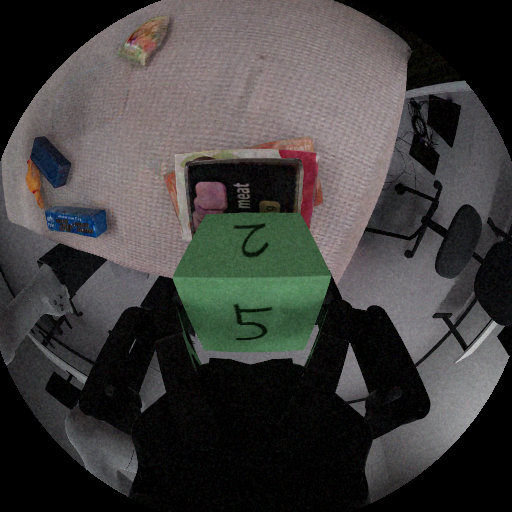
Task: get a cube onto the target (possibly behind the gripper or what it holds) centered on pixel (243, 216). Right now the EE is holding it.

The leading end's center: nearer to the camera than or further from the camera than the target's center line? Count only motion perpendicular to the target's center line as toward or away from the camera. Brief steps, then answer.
Leading end at (253, 252), target at (243, 216)
Gap along the axis ≈ 6.3 mm
Pushed straight on, it lands at (253, 248)
Its miss has a component of 30.9 px further from the camera
Scale that way ≈ 1.14 px/mm
Offset = 30.9 / 1.14 = 27.1 mm
Answer: Further

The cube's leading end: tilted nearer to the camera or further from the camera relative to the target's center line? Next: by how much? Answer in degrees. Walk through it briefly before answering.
If it were straight, the cube would be seen about 29° from end-on
It's seen about 34° from end-on
Its rear end leans 34 - 29 = 5° further from the camera, so its leading end points nearer to the camera
Answer: Nearer, 5°

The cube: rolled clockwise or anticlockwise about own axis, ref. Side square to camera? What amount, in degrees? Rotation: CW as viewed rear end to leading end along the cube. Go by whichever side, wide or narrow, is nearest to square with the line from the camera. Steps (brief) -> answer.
Across its leading end, its midline runs from (211, 252) to (296, 251)
Square to the camera, that would run from (211, 251) to (295, 253)
So it's rolled about 2° anticlockwise
Answer: Anticlockwise, 2°

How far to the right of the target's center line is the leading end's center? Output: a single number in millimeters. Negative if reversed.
11.6

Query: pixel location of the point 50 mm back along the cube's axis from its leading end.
(253, 299)

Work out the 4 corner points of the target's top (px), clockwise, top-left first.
(182, 170), (303, 167), (295, 259), (195, 259)

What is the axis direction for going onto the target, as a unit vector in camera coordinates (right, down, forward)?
[0.01, -0.51, 0.86]

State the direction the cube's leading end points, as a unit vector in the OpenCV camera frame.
[0.00, -0.58, 0.82]

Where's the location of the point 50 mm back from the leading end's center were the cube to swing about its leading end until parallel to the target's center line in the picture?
(252, 294)
